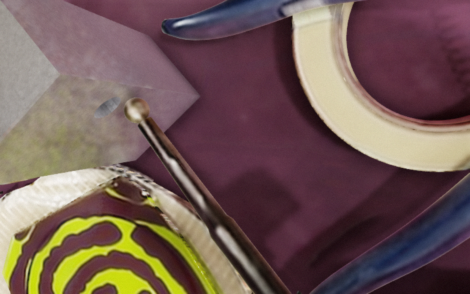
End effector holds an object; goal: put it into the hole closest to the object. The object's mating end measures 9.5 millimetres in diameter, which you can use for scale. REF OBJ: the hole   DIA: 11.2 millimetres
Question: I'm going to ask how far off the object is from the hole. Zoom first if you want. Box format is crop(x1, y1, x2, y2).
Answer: crop(80, 70, 200, 190)
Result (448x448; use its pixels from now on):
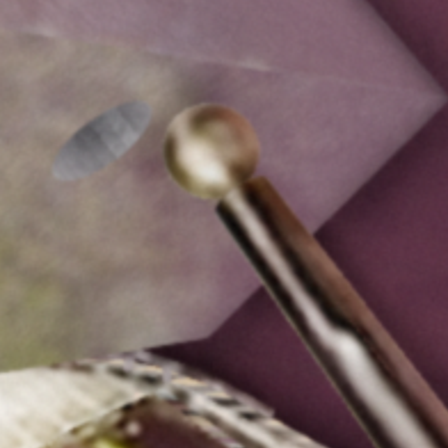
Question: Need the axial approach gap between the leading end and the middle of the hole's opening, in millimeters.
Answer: 0.1 mm
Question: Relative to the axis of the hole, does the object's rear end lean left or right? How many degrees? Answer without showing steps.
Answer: Left, 2 degrees
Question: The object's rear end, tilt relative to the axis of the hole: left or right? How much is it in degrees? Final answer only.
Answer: Left, 2 degrees
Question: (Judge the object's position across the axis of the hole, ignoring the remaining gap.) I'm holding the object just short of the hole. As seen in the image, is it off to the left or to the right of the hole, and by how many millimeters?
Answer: To the right, 7.7 mm
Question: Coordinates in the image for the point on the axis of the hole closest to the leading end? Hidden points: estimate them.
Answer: (103, 142)
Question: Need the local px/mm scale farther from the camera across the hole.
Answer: 4.2
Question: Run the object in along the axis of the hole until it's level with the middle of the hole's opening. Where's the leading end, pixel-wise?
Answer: (182, 113)
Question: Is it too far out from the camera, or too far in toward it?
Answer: Too far out from the camera, 6.6 mm.
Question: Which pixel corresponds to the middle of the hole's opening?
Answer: (102, 141)
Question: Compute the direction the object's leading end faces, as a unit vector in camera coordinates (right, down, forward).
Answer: [-0.61, -0.79, 0.10]
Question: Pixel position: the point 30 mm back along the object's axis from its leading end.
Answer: (361, 350)
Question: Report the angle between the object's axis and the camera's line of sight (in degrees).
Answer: 71 degrees
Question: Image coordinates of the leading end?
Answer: (183, 114)
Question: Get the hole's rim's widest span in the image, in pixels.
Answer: 119 px
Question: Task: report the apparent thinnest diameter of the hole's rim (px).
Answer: 46 px
